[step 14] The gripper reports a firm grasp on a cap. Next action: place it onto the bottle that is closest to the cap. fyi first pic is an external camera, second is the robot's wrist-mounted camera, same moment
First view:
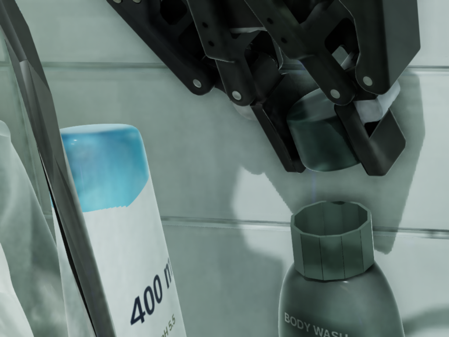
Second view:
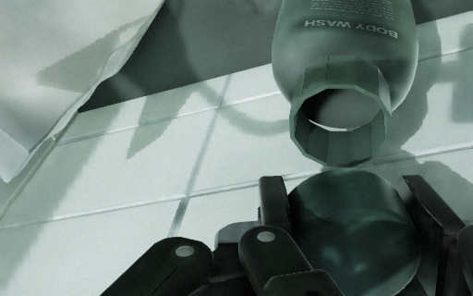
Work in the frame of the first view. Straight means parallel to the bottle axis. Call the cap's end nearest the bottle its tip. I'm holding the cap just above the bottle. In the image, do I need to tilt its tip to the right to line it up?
No
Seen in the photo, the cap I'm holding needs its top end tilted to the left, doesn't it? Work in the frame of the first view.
No
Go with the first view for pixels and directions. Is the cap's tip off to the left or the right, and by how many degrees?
The right, 14°
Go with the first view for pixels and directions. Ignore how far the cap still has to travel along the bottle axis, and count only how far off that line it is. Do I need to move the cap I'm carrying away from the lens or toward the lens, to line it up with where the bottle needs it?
I need to move it toward the lens.
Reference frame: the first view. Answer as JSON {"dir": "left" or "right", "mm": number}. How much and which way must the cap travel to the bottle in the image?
{"dir": "left", "mm": 9}
